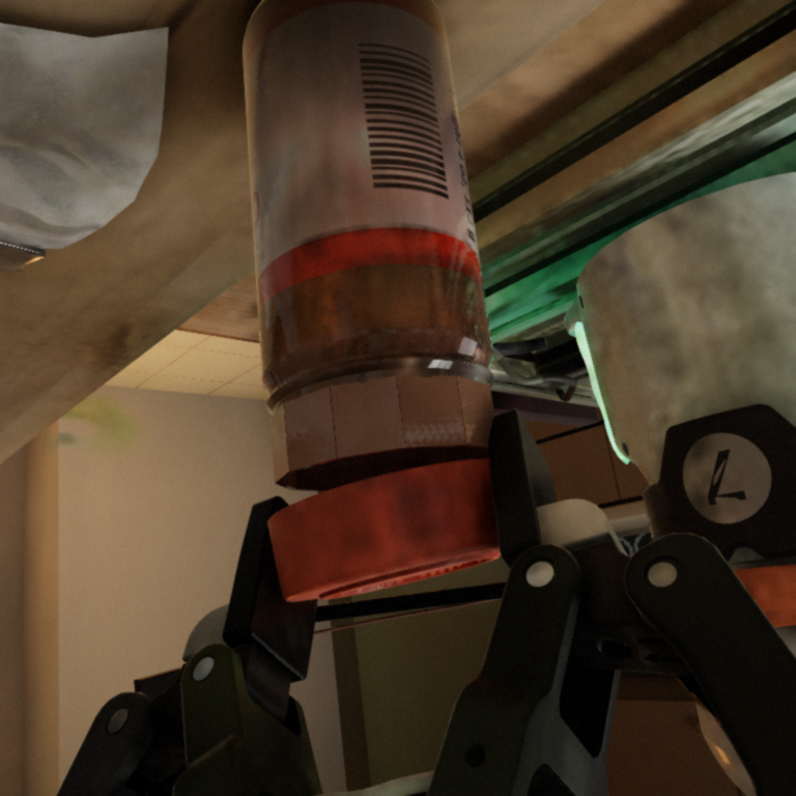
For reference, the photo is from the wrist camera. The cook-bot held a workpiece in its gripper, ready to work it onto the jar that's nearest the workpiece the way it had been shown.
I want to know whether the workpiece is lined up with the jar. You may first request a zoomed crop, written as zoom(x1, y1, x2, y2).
zoom(130, 240, 590, 700)
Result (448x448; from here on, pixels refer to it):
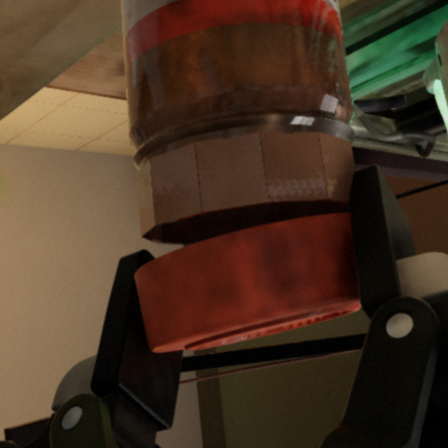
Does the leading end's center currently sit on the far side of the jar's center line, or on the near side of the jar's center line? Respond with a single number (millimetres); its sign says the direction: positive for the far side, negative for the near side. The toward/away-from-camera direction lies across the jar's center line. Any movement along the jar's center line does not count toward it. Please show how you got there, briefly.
Leading end at (256,249), jar at (253,225)
Gap along the axis ≈ 5.0 mm
Pushed straight on, it lands at (253,227)
Its miss has a component of 2.6 px to the far side
Scale that way ≈ 0.7 px/mm
Offset = 2.6 / 0.7 = 3.7 mm
=> 3.7
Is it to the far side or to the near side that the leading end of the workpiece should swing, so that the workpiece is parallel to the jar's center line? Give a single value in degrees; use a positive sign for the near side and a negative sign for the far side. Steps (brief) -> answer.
If it were straight, the workpiece would be seen about 83° from end-on
It's seen about 81° from end-on
Its tail end leans 83 - 81 = 2° to the near side, so its leading end points to the far side
=> 2
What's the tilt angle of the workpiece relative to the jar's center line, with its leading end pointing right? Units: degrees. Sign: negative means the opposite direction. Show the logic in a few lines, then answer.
Leading end at (256,249)
10 mm back along its center line: (266,292)
If it were straight, that would be at (262,293)
The difference has a component of 4.6 px right
At about 4.42 px/mm, that's 4.6 / 4.42 = 1.0 mm
Its tail end leans asin(1.0 / 10) = 6° that way, so its leading end points left
=> -6
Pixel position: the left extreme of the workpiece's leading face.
(135,277)
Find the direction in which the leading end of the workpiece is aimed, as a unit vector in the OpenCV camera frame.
[-0.23, -0.93, 0.28]
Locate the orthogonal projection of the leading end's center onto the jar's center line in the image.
(256,247)
